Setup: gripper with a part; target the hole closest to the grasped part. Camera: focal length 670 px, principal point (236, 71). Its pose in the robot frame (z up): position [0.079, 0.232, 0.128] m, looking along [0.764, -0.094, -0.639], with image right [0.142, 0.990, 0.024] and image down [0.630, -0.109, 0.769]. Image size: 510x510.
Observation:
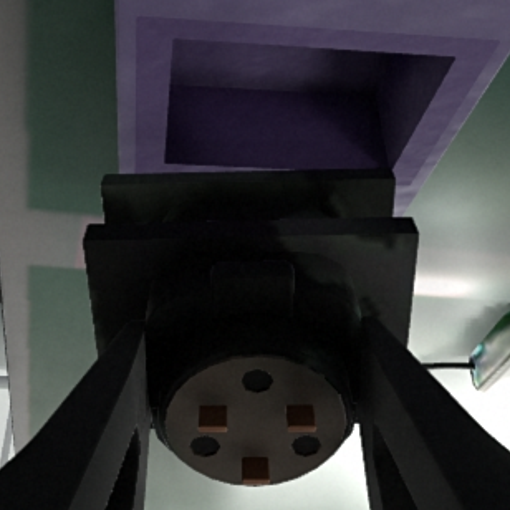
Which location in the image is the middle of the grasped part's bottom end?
(249, 262)
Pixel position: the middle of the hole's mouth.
(296, 115)
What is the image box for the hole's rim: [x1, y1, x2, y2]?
[163, 38, 456, 173]
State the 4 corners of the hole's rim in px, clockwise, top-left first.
(172, 38), (456, 56), (390, 173), (163, 163)
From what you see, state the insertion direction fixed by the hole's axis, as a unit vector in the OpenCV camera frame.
[-0.02, -0.77, 0.64]
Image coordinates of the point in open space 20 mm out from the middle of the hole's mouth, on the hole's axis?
(304, 199)
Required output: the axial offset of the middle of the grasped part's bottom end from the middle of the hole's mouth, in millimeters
29.0
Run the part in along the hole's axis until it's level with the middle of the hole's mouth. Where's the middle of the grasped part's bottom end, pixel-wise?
(244, 136)
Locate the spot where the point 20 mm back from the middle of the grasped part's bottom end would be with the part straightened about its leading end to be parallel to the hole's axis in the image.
(253, 372)
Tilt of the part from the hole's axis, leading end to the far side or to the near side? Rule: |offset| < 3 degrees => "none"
Far side
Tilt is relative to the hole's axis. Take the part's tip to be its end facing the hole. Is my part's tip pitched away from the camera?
Yes.
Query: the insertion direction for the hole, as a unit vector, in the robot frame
[0.00, 0.00, -1.00]
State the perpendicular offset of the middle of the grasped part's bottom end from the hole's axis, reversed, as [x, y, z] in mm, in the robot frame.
[-5.9, 11.9, 0.0]
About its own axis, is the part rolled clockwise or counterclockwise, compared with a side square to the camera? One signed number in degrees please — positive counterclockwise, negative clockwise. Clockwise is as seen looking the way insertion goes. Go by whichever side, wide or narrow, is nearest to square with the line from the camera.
-1.2
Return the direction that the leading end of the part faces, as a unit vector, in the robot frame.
[0.46, -0.05, -0.89]
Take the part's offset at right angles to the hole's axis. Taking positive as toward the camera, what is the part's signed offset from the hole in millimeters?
-6.6 mm
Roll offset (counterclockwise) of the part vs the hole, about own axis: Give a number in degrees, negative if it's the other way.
7.6
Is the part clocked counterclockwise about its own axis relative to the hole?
Yes
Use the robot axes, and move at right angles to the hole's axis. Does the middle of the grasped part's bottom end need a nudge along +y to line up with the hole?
Yes
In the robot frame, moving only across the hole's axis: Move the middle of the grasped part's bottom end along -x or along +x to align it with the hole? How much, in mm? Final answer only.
5.9 mm -x
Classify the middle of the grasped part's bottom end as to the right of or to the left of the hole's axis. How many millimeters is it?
11.5 mm left
